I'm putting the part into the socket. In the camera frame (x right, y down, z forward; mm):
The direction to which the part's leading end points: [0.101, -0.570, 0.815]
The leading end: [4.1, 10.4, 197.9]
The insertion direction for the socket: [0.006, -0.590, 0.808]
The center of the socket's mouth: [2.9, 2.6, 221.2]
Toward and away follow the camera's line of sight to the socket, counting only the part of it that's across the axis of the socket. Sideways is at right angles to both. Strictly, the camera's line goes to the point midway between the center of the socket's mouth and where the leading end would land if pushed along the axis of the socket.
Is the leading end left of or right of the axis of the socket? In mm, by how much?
right, 1.5 mm
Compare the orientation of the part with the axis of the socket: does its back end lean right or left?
left
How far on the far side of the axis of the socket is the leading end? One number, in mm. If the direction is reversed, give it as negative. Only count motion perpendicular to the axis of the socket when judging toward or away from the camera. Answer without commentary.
-7.3
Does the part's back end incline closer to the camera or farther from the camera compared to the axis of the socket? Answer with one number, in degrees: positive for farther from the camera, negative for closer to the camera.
-1
